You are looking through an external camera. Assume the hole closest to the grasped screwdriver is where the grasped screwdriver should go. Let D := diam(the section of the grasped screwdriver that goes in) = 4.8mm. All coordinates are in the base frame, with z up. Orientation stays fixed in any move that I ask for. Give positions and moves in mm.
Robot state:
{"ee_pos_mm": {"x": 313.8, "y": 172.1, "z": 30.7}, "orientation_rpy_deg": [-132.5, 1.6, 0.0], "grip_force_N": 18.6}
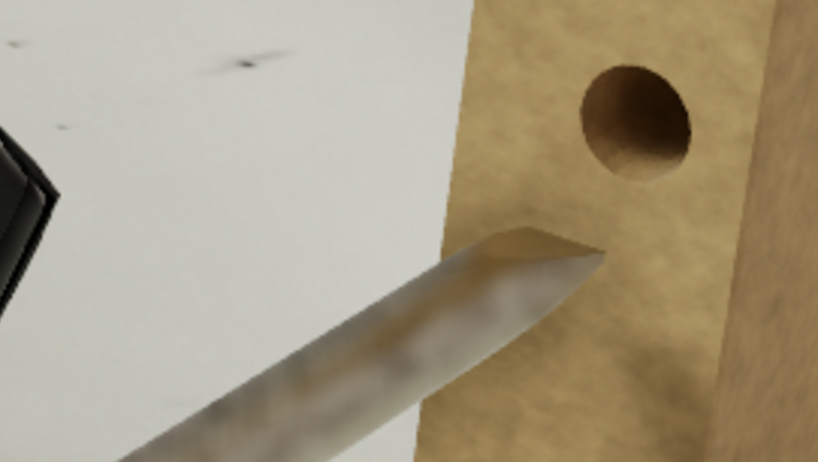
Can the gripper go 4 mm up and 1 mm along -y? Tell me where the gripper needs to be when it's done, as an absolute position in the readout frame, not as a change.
{"x": 313.8, "y": 171.1, "z": 34.7}
